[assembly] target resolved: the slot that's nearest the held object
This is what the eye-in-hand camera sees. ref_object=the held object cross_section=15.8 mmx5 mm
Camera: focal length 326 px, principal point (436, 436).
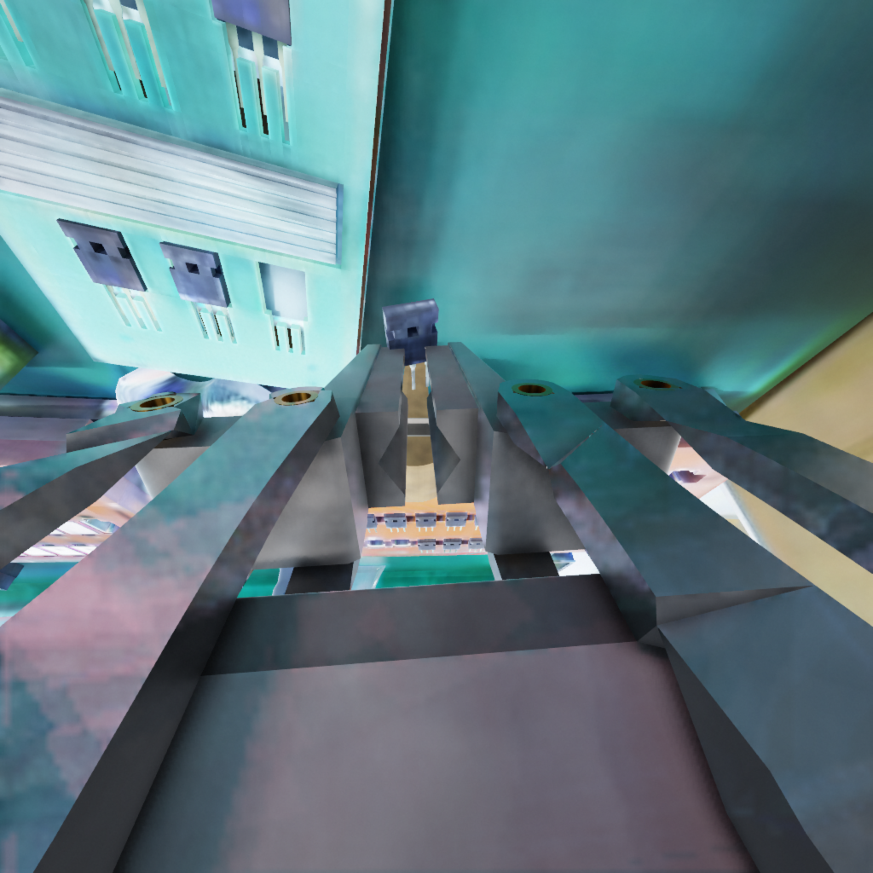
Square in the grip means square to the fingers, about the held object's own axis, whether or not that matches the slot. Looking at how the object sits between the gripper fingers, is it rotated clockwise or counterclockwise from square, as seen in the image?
Counterclockwise

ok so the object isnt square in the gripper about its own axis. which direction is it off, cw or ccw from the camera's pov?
ccw
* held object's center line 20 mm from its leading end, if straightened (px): (412, 347)
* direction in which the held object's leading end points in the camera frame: [-0.03, 0.53, 0.85]
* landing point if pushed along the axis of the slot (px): (415, 425)

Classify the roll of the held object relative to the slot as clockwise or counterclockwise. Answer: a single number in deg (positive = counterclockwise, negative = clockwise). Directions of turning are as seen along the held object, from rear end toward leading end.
16
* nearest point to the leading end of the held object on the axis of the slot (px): (413, 390)
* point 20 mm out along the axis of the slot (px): (413, 395)
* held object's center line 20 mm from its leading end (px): (412, 350)

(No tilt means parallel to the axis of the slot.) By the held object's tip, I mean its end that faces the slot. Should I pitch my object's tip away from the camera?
No.

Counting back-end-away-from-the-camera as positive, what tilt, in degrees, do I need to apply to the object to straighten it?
4 degrees

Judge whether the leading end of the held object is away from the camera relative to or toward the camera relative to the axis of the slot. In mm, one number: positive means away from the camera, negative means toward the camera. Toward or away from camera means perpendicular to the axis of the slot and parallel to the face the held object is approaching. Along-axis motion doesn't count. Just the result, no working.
0.7
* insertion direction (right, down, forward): [-0.03, 0.59, 0.81]
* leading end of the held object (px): (413, 389)
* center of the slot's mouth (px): (414, 426)
